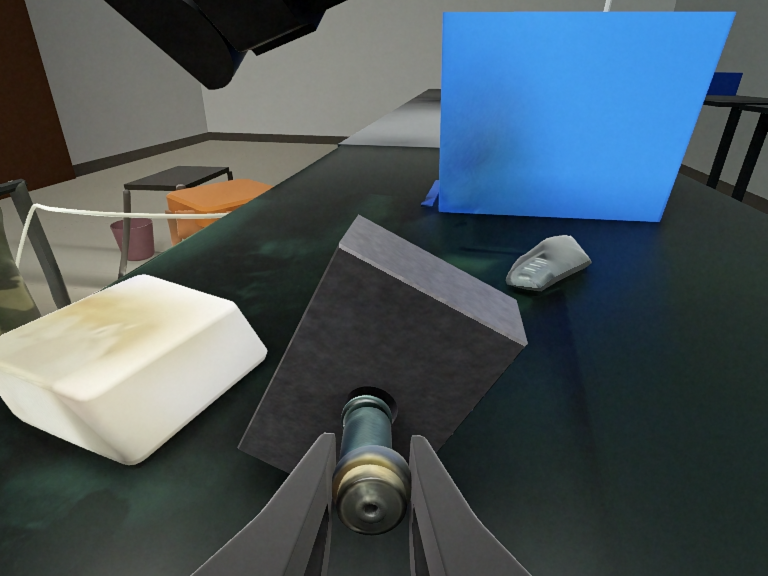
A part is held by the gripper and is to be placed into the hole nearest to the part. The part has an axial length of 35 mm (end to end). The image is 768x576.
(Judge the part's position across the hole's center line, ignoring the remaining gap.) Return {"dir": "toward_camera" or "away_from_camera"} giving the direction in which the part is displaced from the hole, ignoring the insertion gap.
{"dir": "toward_camera"}
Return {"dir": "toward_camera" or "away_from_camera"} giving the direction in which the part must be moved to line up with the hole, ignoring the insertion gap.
{"dir": "away_from_camera"}
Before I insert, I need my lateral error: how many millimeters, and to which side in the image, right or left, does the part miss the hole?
0.7 mm, left
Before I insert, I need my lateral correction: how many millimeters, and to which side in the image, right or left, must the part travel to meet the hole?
0.7 mm, right
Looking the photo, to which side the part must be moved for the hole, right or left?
Right
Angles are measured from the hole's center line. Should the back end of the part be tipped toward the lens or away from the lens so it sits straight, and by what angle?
Away from the lens, 11.6°
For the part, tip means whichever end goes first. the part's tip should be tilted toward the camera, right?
yes
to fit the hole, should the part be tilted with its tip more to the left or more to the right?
right
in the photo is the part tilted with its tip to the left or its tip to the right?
left
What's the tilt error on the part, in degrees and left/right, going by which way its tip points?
6.7° left
